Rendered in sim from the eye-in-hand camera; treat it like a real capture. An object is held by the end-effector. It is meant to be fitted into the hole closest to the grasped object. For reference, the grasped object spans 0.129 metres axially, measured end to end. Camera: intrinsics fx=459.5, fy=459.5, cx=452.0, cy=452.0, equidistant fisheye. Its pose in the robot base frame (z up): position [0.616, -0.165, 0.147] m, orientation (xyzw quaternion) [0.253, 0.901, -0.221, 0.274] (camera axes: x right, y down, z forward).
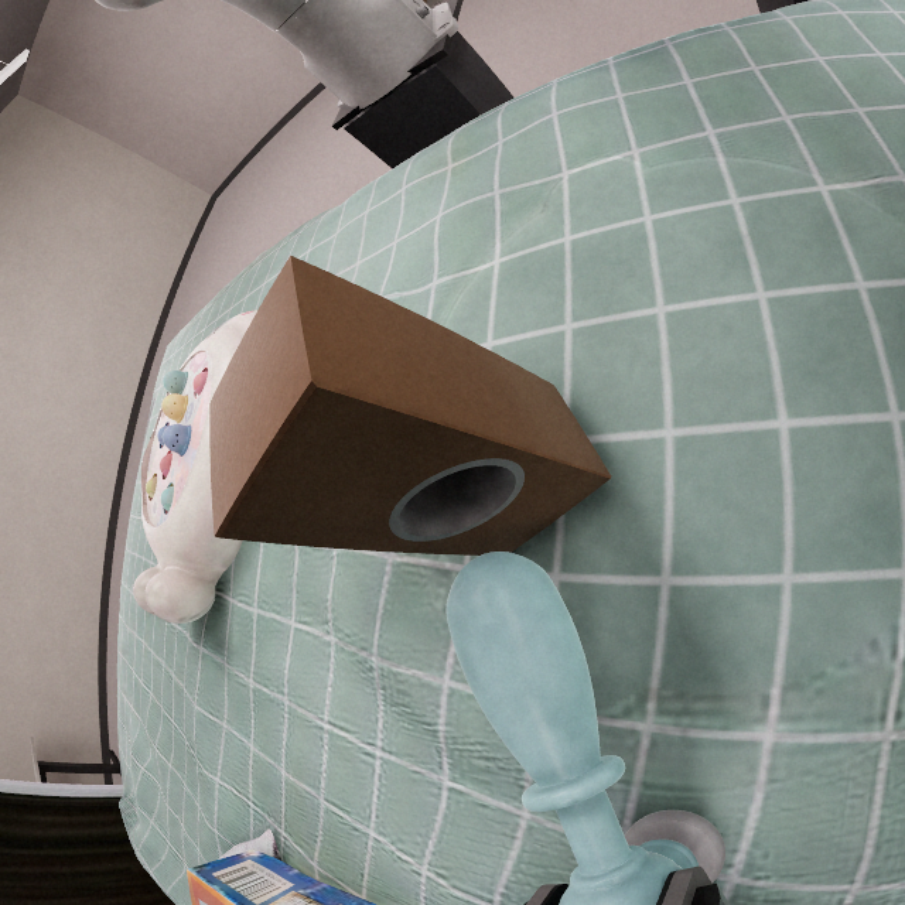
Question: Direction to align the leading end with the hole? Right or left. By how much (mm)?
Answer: left, 0.4 mm

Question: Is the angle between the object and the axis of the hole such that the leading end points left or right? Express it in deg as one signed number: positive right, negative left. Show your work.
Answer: Leading end at (481, 557)
50 mm back along its center line: (549, 726)
If it were straight, that would be at (552, 725)
The difference has a component of 3.0 px left
At about 4.02 px/mm, that's 3.0 / 4.02 = 0.7 mm
Its rear end leans asin(0.7 / 50) = 1° that way, so its leading end points right
Answer: +1

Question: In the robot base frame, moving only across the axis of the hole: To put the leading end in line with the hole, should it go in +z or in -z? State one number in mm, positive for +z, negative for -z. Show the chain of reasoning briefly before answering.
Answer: Move right ≈ -0.4 mm, along [-0.87, 0.00, -0.48]
Move away from the camera ≈ -14.7 mm, along [0.48, 0.00, -0.87]
z: -0.4 × -0.48 + -14.7 × -0.87 = 13.0 mm
Answer: +13.0

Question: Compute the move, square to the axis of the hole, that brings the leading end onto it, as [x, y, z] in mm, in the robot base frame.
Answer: [-6.8, 0.0, 13.0]

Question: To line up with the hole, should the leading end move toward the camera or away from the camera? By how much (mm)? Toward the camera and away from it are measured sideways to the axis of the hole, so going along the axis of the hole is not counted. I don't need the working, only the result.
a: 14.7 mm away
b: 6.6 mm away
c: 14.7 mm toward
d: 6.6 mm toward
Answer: c

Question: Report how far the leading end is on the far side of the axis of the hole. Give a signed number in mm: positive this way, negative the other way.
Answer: +14.7

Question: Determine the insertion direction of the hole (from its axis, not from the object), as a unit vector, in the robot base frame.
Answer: [0.00, -1.00, 0.00]
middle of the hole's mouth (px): (458, 504)
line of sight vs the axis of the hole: 64°
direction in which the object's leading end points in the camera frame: [-0.32, -0.78, 0.53]
